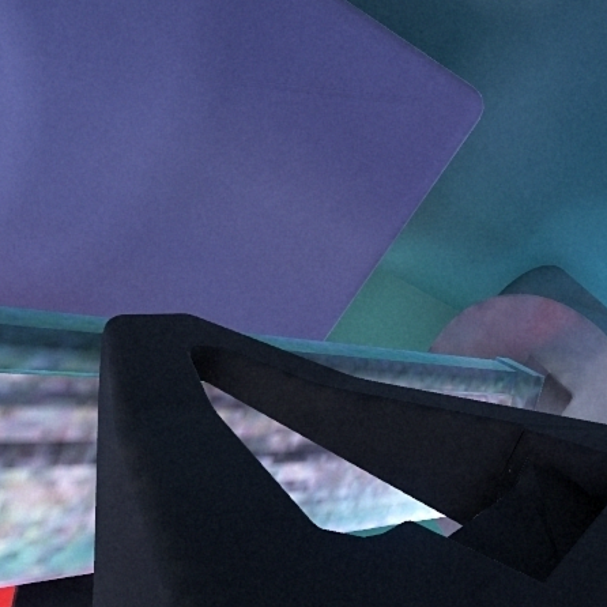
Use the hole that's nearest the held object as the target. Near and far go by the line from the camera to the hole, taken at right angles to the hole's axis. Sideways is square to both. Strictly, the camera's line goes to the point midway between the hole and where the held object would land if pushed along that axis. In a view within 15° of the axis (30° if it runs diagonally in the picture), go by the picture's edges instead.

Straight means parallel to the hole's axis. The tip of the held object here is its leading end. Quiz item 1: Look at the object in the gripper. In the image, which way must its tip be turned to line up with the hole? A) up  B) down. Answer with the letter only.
A
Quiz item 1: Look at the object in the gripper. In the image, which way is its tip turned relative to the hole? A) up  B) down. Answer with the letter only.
B
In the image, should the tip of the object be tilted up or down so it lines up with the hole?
up
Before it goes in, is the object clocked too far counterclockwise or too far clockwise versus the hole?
counterclockwise
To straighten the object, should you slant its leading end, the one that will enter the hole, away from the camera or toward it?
away
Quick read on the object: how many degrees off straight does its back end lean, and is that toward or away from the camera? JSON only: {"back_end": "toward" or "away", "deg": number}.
{"back_end": "away", "deg": 6}
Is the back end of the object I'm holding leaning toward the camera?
No.
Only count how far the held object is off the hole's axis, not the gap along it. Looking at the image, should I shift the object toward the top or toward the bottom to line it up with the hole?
Shift it toward the top of the image.
